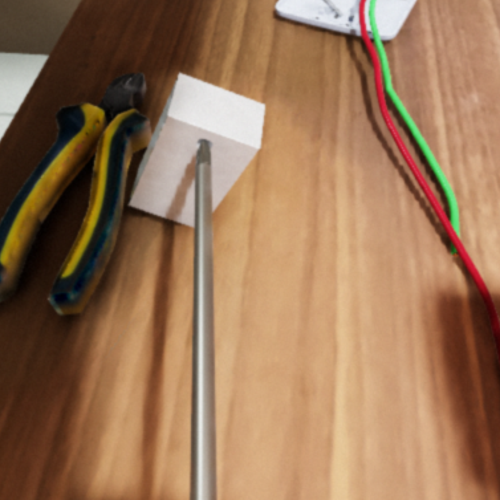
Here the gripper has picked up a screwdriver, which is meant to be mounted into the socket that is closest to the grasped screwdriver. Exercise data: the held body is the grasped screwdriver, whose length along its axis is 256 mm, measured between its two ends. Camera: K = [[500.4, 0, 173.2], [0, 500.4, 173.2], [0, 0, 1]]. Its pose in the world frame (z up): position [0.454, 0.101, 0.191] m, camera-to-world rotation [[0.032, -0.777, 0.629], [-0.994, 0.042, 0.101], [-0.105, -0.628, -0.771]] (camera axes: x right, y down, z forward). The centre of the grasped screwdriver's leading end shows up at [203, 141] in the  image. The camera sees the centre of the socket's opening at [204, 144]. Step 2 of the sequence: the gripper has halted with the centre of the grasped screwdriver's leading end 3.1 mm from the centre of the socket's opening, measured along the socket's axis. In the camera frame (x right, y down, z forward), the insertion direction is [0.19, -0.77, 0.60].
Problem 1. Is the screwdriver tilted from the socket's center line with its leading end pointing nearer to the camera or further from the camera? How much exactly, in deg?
8° further

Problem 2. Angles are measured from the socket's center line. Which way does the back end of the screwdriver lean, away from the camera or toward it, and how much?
Toward the camera, 8 degrees.

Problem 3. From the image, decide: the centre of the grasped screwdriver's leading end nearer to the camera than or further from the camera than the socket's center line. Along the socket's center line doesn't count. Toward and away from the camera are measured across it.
nearer

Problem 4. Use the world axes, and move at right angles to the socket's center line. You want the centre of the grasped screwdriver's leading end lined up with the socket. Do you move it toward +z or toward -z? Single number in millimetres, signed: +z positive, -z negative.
-5.2

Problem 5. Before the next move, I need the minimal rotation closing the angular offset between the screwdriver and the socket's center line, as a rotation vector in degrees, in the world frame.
[-1, -6, -9]

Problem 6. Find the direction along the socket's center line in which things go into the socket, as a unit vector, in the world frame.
[0.99, -0.16, 0.00]

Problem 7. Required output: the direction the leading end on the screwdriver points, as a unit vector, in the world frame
[0.99, 0.00, -0.10]

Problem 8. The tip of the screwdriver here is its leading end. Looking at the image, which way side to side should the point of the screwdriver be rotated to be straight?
Right

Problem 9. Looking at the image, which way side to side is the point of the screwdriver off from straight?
Left

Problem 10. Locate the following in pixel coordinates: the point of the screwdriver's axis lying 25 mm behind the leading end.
[203, 189]

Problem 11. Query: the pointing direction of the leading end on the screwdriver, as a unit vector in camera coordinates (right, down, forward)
[0.04, -0.71, 0.71]

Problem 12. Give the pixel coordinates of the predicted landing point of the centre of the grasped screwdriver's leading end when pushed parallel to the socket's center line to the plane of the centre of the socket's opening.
[204, 135]

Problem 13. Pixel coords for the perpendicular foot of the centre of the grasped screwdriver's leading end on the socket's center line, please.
[203, 150]
